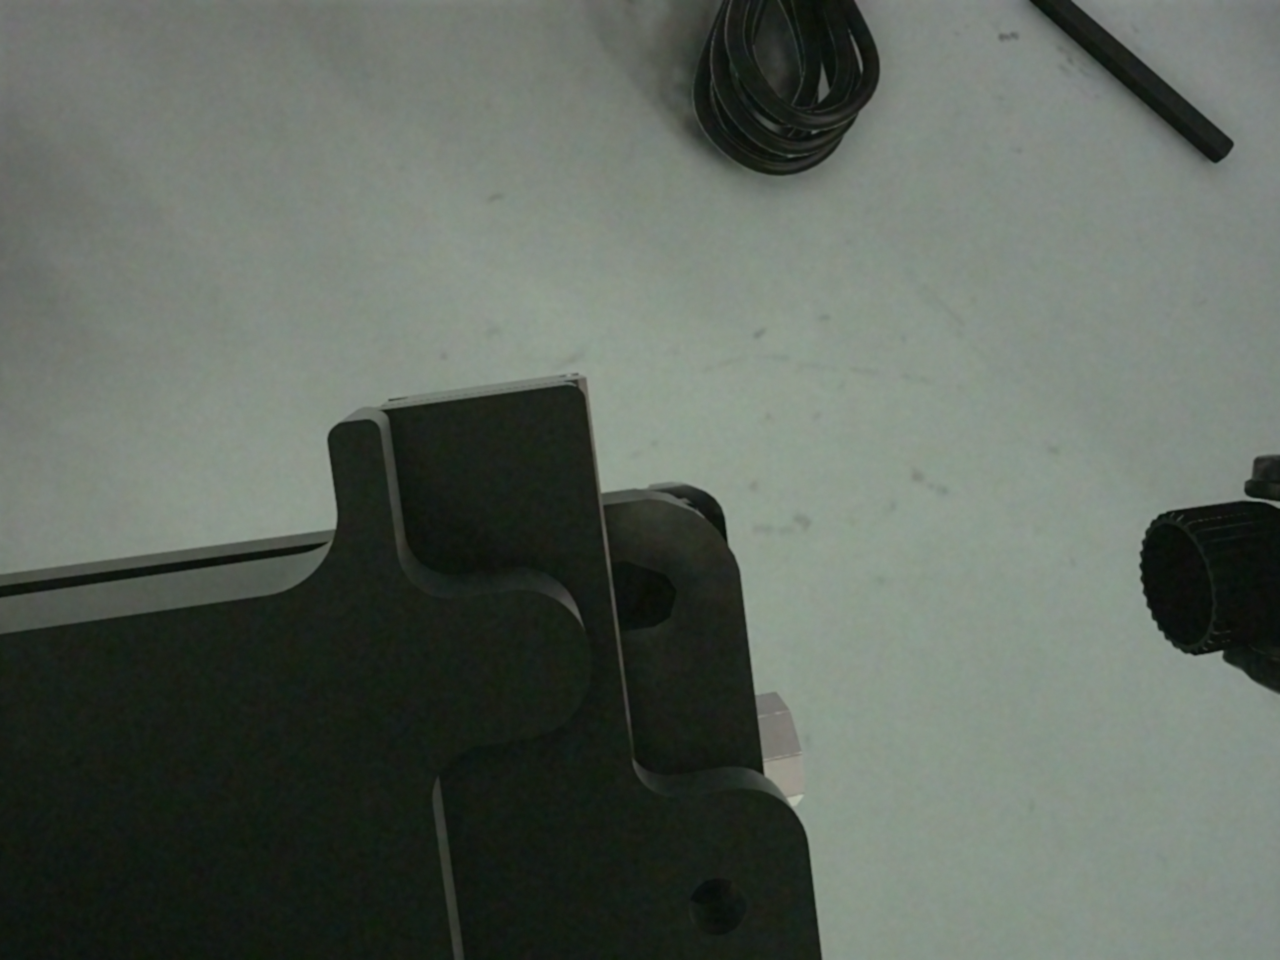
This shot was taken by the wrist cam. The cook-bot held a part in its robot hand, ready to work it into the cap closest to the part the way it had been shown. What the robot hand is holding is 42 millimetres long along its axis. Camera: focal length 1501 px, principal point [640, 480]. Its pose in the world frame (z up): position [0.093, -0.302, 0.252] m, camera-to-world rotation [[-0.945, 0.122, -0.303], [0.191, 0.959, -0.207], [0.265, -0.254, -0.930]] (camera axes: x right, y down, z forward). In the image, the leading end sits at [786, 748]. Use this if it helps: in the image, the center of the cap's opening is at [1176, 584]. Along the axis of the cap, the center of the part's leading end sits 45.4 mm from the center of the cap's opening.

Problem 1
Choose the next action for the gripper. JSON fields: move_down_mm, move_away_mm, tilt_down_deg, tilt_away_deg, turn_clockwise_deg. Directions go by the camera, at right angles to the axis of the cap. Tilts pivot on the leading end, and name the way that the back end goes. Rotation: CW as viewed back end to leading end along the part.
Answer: {"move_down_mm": -9.3, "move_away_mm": -4.3, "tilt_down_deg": 0, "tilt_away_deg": 0, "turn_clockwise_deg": 0}
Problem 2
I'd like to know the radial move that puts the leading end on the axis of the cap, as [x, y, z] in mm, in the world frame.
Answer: [0.5, -9.1, 4.7]
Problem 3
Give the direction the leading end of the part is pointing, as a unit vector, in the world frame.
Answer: [-0.99, 0.00, 0.12]
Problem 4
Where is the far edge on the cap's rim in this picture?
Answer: [1145, 591]
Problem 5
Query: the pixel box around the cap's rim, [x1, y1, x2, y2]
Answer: [1143, 523, 1212, 644]
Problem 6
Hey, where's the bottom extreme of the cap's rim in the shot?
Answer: [1191, 645]
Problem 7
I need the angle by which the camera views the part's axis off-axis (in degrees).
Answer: 75°
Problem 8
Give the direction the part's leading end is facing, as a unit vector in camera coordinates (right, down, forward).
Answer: [0.97, -0.16, 0.19]
